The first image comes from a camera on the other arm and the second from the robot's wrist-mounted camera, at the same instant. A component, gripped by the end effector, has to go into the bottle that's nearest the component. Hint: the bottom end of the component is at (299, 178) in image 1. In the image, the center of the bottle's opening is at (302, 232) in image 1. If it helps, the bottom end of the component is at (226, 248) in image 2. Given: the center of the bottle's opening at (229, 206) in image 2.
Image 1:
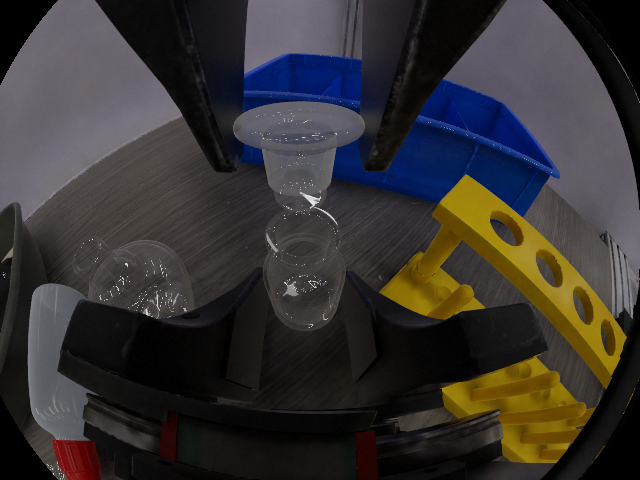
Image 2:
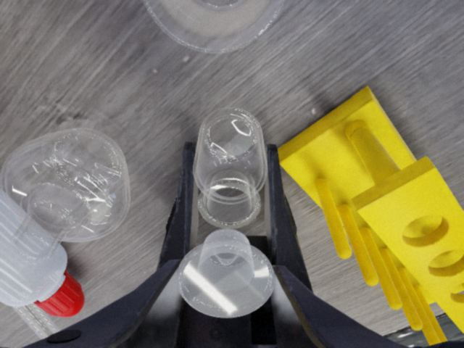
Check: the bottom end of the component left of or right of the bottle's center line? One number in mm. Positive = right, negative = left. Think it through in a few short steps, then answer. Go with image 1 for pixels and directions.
Leading end at (299, 178), bottle at (302, 232)
Gap along the axis ≈ 29.1 mm
Pushed straight in, it lands at (301, 231)
Its miss has a component of 1.6 px left
Scale that way ≈ 2.35 px/mm
Offset = 1.6 / 2.35 = 0.7 mm
=> -0.7
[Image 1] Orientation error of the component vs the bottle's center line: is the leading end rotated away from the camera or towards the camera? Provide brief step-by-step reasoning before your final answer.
If it were straight, the component would be seen about 50° from end-on
It's seen about 60° from end-on
Its back end leans 60 - 50 = 10° away from the camera, so its leading end points towards the camera
=> Towards
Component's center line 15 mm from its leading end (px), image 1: (299, 137)
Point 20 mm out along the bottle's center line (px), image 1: (301, 198)
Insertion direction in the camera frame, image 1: [-0.04, 0.59, 0.81]
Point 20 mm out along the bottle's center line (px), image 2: (228, 234)
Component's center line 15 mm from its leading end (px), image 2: (226, 271)
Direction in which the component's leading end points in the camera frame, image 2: [0.01, -0.43, 0.90]
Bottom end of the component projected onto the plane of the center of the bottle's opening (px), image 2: (227, 206)
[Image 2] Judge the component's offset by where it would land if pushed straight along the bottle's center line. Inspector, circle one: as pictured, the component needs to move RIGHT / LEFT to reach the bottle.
Right
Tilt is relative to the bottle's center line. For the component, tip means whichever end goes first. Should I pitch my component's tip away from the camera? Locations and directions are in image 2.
No.
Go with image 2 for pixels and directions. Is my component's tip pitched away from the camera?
Yes.
